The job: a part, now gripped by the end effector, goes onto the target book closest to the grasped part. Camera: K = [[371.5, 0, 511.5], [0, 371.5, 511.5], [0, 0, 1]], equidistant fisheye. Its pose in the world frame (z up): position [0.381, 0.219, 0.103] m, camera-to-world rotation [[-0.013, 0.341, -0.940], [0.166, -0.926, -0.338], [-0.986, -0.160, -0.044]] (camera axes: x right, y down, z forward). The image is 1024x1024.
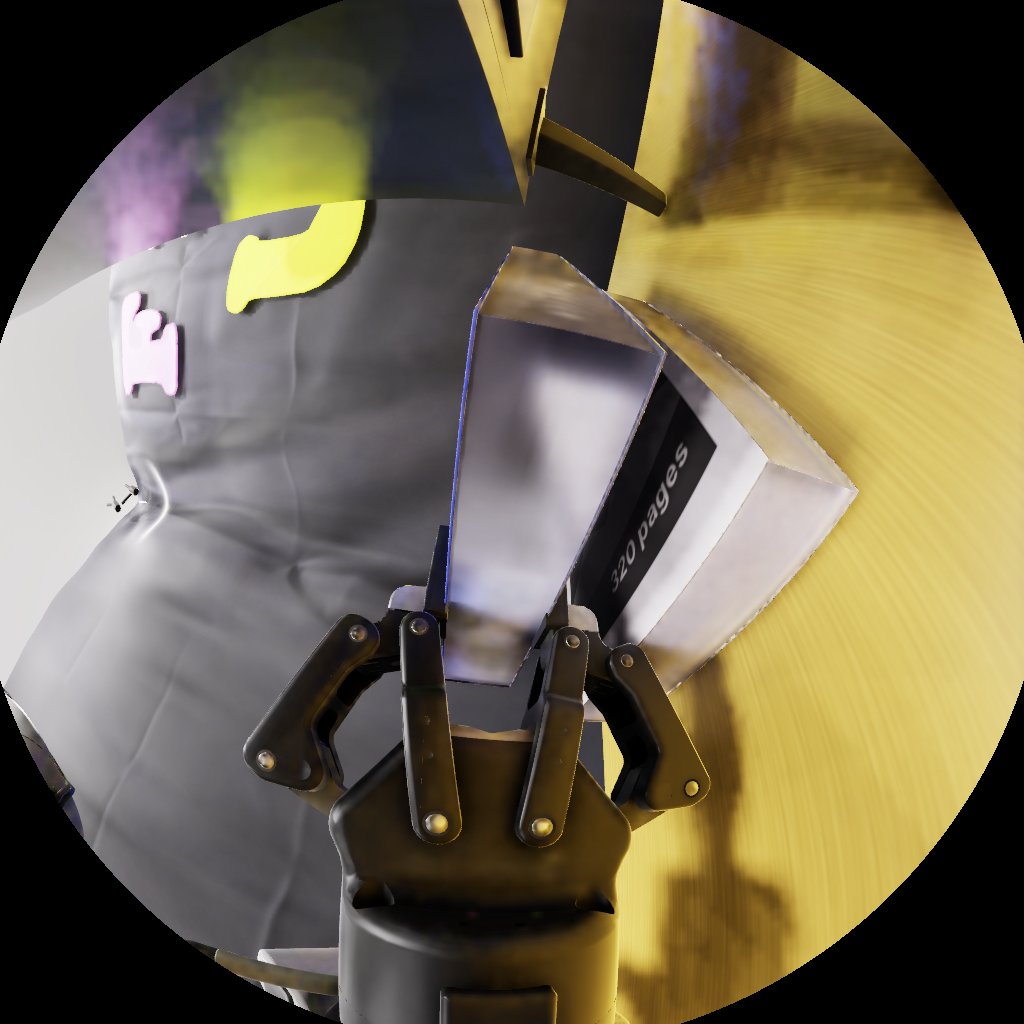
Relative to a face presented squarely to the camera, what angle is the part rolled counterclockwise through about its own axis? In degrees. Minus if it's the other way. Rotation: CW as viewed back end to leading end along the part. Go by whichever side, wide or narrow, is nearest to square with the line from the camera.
-28
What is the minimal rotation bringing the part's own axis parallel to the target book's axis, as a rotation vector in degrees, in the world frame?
[0, -3, 0]
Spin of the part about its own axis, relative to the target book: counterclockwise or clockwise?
Clockwise
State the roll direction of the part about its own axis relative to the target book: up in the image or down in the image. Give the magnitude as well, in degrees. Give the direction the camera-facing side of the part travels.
2° down
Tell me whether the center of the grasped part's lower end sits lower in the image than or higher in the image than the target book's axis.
Higher
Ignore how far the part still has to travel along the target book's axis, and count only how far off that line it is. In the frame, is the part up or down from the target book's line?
It's up from the line in the frame.
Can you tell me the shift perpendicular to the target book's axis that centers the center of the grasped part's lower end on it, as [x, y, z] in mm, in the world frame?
[-8.8, -16.5, 0.0]
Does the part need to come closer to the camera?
No.
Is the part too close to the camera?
Yes.
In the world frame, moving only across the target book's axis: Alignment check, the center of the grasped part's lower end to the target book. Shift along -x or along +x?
-x
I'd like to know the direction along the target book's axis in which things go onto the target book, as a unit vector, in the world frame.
[0.00, 0.00, -1.00]
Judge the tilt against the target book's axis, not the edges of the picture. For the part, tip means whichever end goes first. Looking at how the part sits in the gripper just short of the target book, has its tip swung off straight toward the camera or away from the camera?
Its tip has swung 3° away from the camera.
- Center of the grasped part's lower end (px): (542, 415)
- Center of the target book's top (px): (597, 452)
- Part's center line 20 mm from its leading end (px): (507, 408)
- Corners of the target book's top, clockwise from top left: (601, 288), (770, 458), (567, 721), (559, 452)
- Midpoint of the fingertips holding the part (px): (498, 546)
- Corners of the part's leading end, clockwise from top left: (558, 253), (667, 353), (510, 688), (518, 427)
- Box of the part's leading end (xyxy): [510, 253, 667, 688]
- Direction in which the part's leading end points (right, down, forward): [0.98, 0.14, 0.10]
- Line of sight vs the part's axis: 82°
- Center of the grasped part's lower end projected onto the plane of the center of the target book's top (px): (606, 427)
